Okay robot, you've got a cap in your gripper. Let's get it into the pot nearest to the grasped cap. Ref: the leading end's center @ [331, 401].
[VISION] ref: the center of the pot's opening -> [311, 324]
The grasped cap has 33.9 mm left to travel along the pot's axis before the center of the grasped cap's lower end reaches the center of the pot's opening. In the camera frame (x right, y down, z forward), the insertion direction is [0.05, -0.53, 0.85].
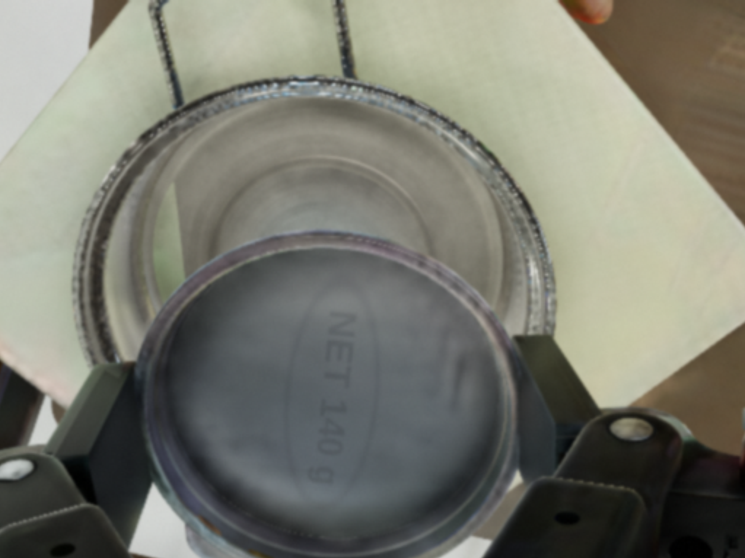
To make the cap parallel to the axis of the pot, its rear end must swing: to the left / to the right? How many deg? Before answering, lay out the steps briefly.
Leading end at [331, 401]
10 mm back along its center line: [327, 428]
If it were straight, that would be at [327, 432]
The difference has a component of 1.0 px to the left
At about 6.0 px/mm, that's 1.0 / 6.0 = 0.2 mm
Its rear end leans asin(0.2 / 10) = 1° that way, so its leading end points to the right
Answer: right, 1 degree
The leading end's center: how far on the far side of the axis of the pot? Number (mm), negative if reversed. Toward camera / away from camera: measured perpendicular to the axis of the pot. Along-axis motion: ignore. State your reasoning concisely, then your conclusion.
Leading end at [331, 401], pot at [311, 324]
Gap along the axis ≈ 33.9 mm
Pushed straight in, it lands at [341, 316]
Its miss has a component of 12.2 px nearer to the camera
Scale that way ≈ 4.35 px/mm
Offset = 12.2 / 4.35 = 2.8 mm
Answer: -2.8
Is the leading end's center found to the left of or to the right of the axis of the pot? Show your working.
Leading end at [331, 401], pot at [311, 324]
Gap along the axis ≈ 33.9 mm
Pushed straight in, it lands at [341, 316]
Its miss has a component of 27.9 px to the right
Scale that way ≈ 4.84 px/mm
Offset = 27.9 / 4.84 = 5.8 mm
Answer: right
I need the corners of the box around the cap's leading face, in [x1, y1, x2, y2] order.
[165, 239, 500, 539]
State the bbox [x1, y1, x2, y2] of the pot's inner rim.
[80, 86, 545, 509]
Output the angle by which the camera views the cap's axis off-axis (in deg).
27 degrees
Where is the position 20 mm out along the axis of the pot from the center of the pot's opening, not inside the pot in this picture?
[303, 371]
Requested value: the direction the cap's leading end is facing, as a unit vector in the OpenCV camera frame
[0.06, -0.47, 0.88]
